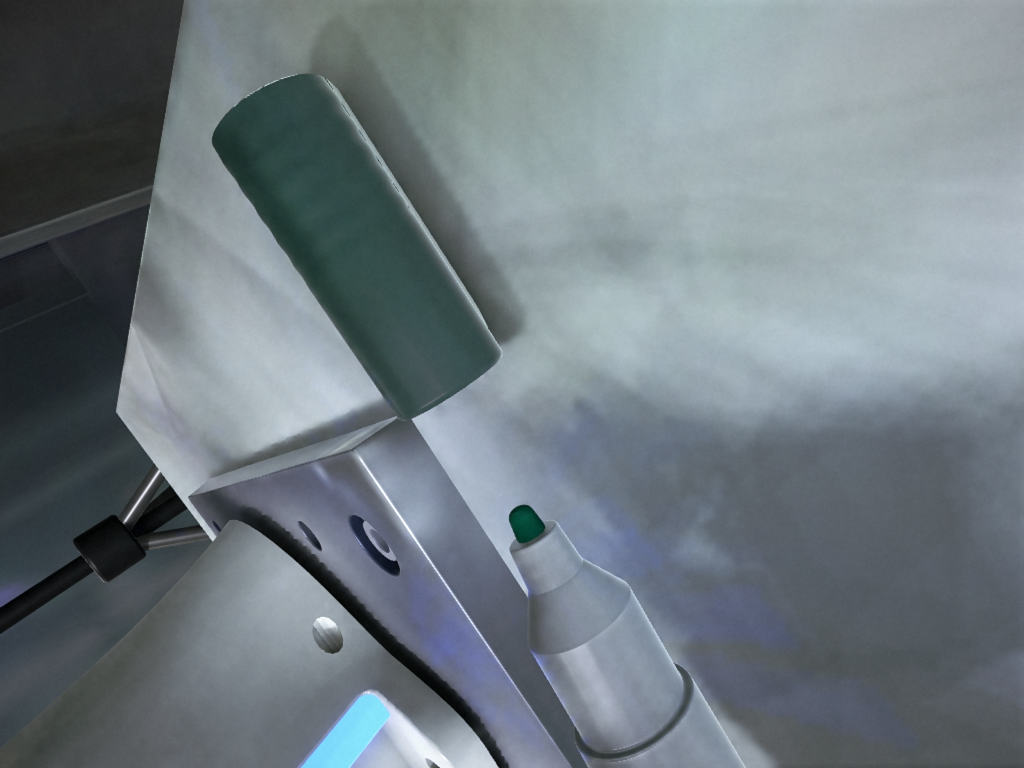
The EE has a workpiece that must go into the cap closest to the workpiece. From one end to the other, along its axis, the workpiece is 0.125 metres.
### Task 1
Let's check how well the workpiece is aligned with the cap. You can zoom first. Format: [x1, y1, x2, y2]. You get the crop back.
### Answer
[250, 200, 770, 720]
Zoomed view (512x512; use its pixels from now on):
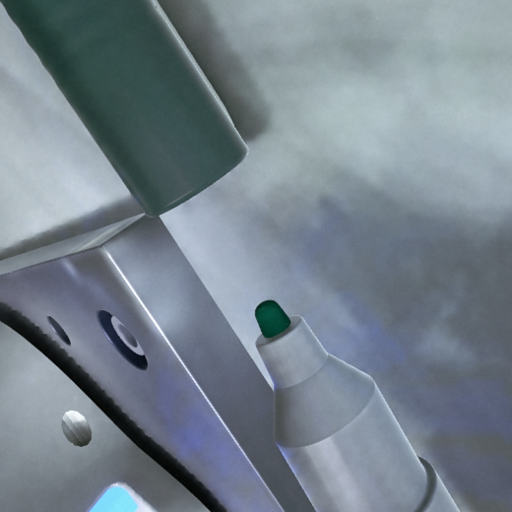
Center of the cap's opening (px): (199, 184)
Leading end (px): (262, 302)
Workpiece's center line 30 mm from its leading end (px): (374, 497)
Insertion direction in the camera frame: [-0.54, -0.83, -0.16]
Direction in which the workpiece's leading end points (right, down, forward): [-0.49, -0.87, -0.07]
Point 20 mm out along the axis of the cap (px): (274, 298)
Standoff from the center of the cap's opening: 16.1 mm
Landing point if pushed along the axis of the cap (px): (193, 199)
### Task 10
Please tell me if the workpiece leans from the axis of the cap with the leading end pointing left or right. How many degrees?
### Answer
Right, 4°
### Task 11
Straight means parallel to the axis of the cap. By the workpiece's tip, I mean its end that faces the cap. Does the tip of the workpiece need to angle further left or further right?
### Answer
Further left
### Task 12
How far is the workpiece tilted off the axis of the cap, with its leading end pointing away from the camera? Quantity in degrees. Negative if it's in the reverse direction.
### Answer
5
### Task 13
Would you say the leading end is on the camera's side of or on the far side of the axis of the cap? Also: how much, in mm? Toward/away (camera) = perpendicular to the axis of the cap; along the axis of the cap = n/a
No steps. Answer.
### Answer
Camera's side, 10.1 mm
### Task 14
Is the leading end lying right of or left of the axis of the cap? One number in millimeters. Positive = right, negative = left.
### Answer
-1.8
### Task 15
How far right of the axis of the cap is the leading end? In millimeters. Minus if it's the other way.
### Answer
-1.8
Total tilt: 6°
